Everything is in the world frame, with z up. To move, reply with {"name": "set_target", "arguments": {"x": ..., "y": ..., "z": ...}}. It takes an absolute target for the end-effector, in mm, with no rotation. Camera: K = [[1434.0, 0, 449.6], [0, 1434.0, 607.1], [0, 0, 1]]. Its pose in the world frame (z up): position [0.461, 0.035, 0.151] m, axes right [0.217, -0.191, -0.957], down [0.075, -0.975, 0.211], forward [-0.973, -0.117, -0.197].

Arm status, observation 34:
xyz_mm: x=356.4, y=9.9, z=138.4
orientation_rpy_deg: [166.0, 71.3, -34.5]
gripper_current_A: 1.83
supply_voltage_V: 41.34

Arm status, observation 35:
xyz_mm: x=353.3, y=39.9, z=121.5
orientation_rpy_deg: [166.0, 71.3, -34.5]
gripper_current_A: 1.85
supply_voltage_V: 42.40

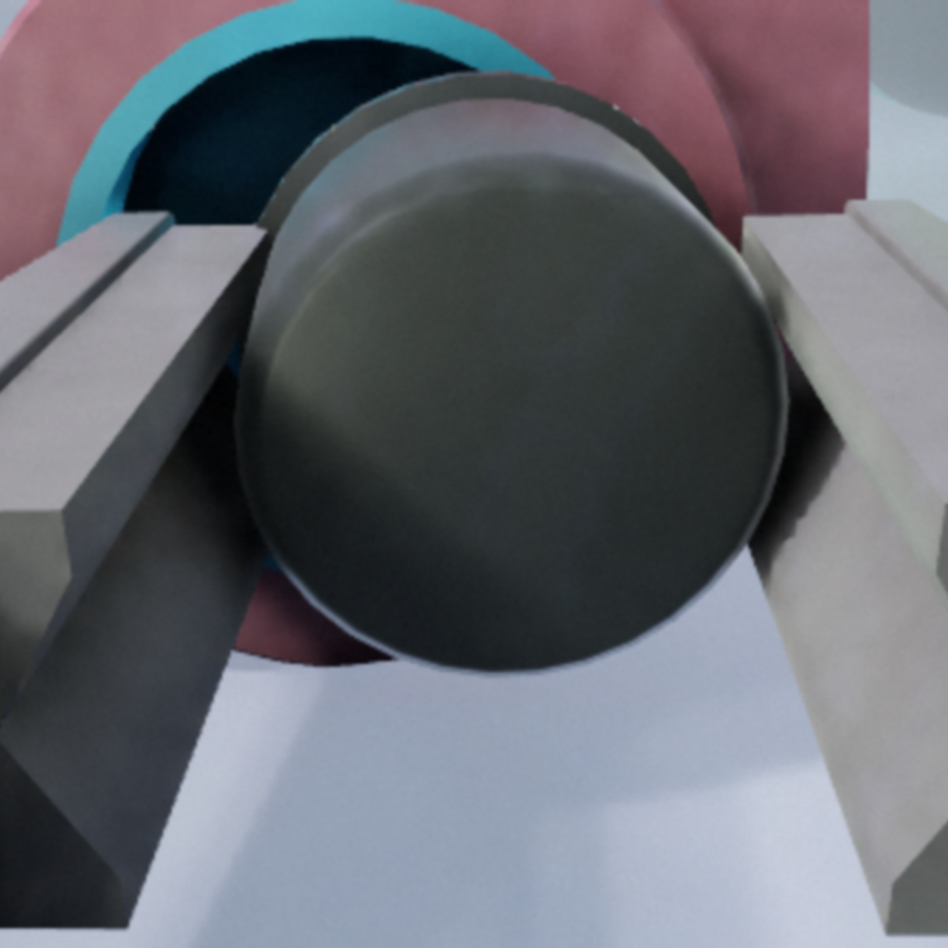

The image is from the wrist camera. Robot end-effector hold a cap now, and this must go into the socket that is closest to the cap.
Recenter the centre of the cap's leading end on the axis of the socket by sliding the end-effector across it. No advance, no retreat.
{"name": "set_target", "arguments": {"x": 351.5, "y": 41.4, "z": 131.3}}
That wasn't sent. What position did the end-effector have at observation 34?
x=356.4, y=9.9, z=138.4
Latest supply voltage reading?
42.40 V
